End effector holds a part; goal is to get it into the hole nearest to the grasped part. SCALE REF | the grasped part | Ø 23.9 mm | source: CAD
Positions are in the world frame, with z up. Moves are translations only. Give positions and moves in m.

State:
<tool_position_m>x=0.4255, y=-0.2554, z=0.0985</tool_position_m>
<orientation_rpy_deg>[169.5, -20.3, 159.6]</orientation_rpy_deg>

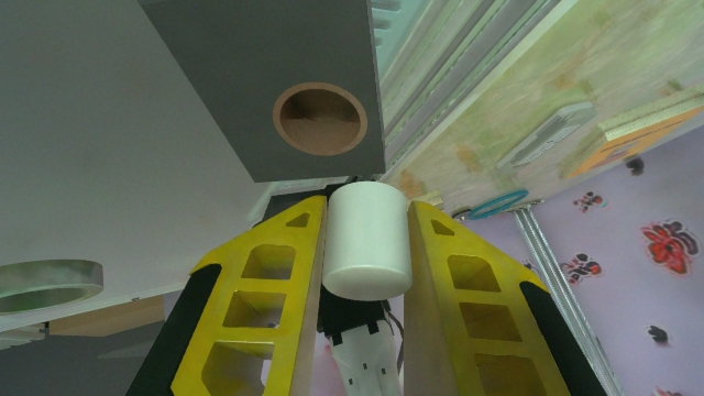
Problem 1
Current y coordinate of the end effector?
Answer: -0.2554
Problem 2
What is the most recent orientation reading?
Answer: [169.5, -20.3, 159.6]
